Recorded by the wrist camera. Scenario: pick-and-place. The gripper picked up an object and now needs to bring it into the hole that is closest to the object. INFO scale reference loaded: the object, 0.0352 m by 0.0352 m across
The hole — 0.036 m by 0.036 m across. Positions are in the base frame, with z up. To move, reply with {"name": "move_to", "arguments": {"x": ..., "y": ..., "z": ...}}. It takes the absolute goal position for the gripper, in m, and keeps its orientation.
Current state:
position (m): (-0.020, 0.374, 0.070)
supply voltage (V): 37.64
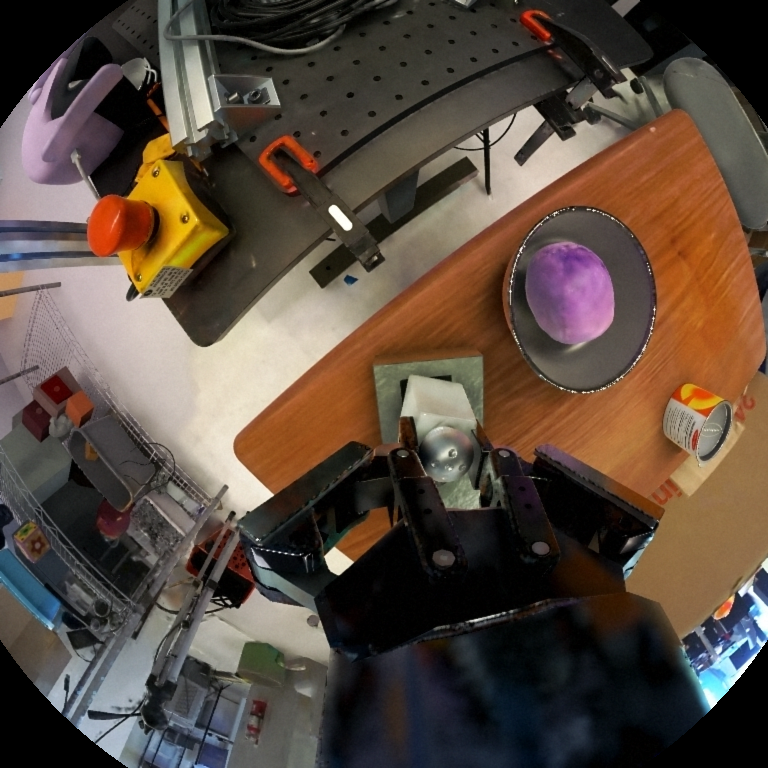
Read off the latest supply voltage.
37.64 V
